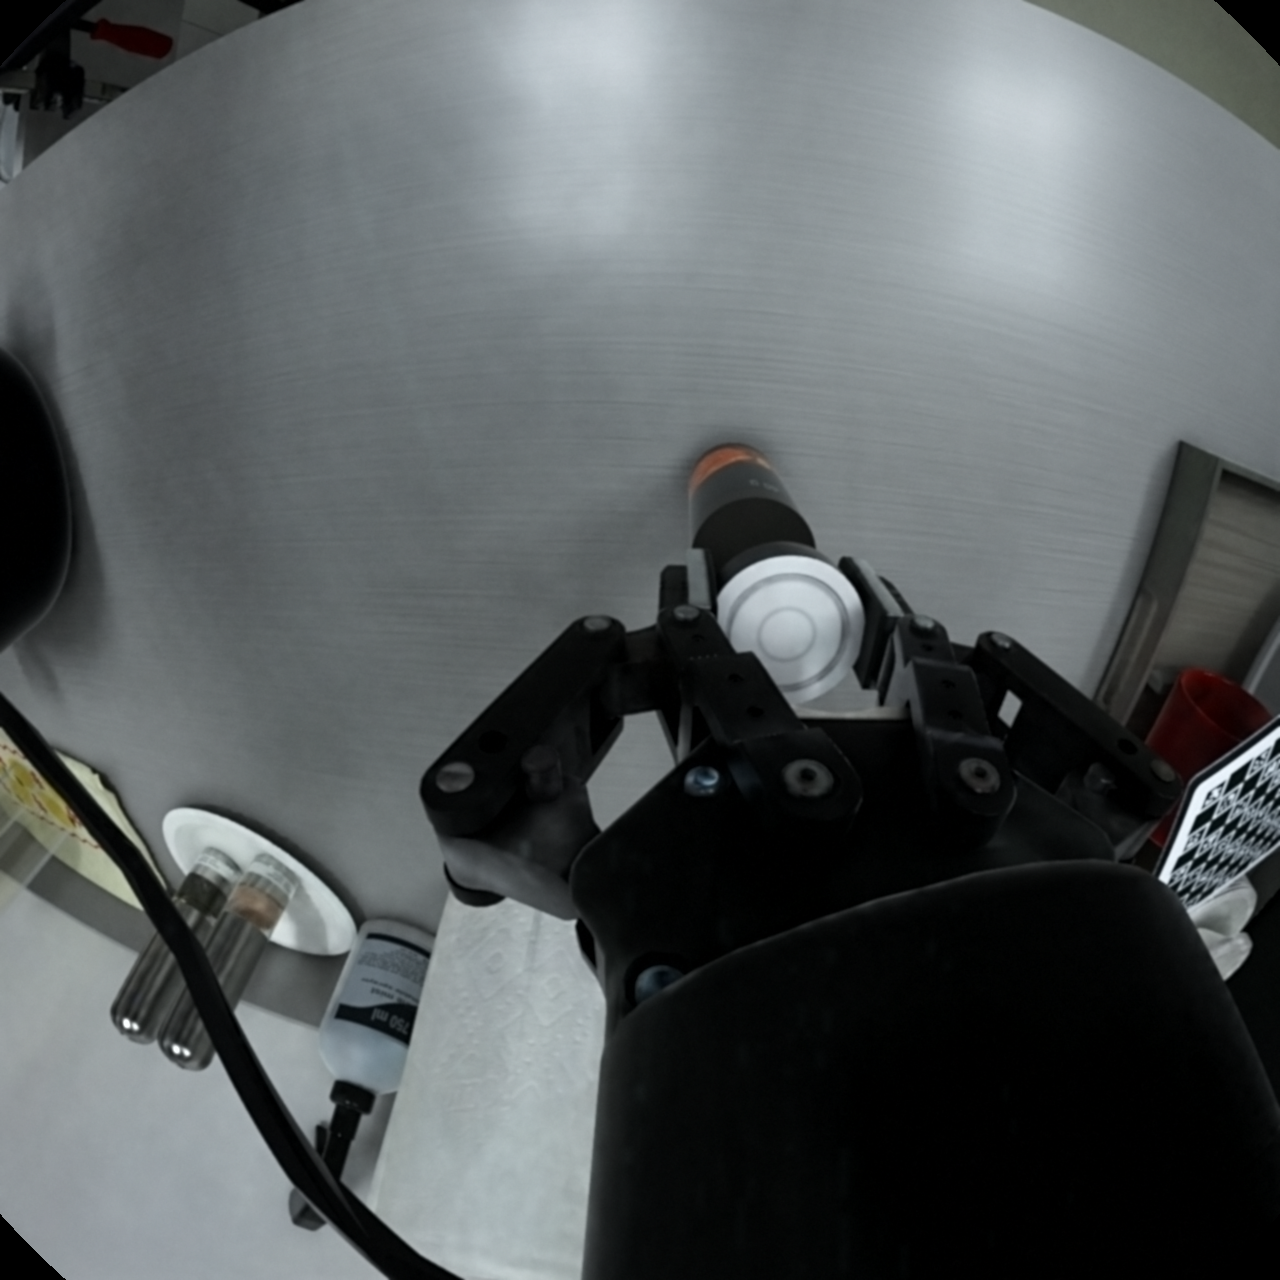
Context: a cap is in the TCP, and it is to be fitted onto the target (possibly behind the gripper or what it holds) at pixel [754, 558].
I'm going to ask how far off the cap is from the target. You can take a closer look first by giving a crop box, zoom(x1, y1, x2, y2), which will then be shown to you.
zoom(630, 370, 950, 690)
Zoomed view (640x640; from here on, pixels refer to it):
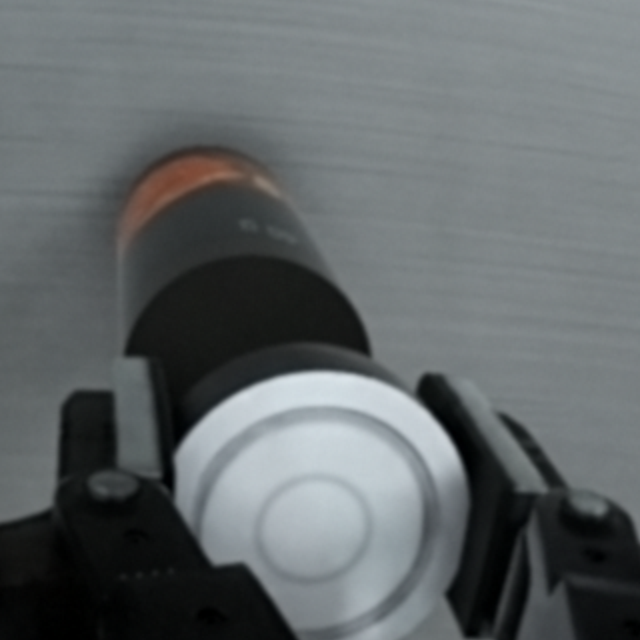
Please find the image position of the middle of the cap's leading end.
(297, 490)
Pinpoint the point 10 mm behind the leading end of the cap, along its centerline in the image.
(310, 521)
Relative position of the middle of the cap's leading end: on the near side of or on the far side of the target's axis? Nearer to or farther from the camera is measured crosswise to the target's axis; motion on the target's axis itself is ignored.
far side
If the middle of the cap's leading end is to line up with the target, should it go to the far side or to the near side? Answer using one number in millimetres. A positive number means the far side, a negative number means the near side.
-2.4
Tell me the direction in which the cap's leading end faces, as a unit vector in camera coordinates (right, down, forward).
[0.05, -0.42, 0.90]
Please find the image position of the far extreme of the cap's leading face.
(331, 617)
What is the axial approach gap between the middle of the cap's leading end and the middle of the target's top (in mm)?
34.9
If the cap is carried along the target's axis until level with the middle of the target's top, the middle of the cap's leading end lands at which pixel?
(267, 385)
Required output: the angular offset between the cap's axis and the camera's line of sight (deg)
25
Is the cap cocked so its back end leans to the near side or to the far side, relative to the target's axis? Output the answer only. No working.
near side
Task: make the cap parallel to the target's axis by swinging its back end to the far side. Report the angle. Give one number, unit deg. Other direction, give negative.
5
